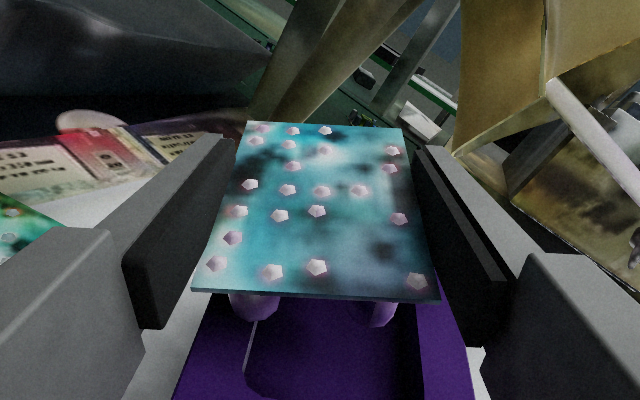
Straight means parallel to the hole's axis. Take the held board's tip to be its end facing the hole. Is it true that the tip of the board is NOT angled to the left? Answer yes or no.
yes
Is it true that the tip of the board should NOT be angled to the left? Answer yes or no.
no
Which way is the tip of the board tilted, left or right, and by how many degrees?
Right, 8 degrees
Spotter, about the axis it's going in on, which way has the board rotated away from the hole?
Counterclockwise
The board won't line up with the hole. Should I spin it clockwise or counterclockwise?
Spin it 4° clockwise.
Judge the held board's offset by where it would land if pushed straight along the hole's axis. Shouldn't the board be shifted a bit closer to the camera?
Yes
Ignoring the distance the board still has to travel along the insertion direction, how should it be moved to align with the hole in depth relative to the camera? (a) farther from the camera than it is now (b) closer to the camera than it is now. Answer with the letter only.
b
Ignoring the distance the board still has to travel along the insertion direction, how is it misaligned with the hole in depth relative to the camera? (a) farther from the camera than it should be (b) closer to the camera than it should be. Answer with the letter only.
a
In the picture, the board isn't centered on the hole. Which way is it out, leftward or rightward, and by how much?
Leftward, 10.2 mm
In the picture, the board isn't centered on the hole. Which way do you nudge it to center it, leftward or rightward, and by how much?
Rightward, 10.2 mm
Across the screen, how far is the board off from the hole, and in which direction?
10.2 mm to the left
